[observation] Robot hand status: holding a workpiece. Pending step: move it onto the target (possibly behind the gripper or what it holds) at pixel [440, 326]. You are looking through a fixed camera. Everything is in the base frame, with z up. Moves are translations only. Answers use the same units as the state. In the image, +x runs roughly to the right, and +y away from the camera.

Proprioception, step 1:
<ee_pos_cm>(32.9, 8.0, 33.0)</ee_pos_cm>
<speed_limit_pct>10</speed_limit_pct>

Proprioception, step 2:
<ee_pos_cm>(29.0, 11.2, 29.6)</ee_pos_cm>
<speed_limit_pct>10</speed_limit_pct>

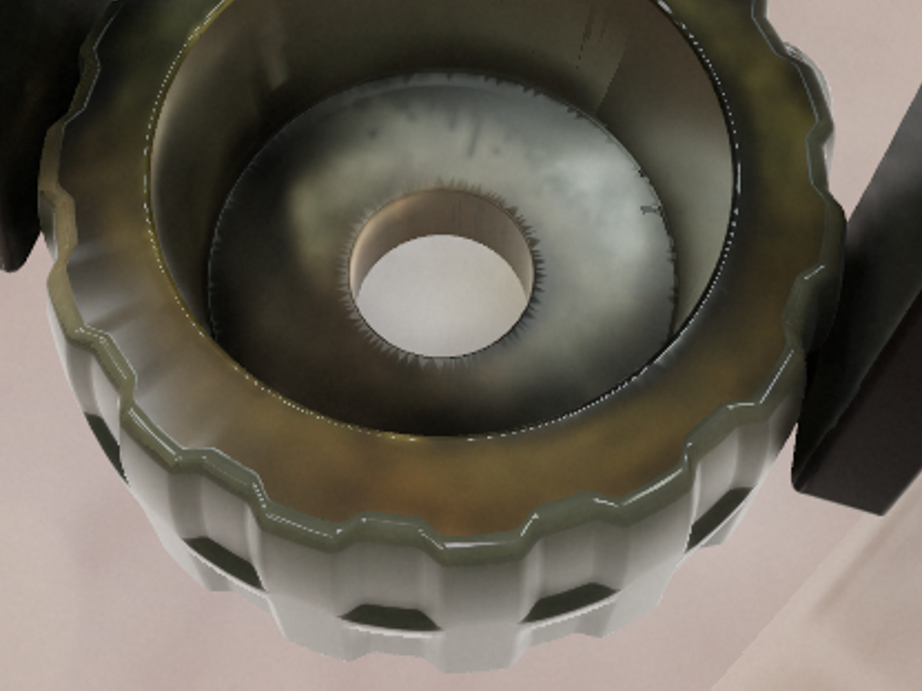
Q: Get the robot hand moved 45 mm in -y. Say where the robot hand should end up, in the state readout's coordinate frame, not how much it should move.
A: (29.0, 6.7, 29.6)
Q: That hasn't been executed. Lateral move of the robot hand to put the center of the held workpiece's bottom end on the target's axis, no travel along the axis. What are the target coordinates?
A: (29.0, 11.3, 29.6)
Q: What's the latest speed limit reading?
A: 10%
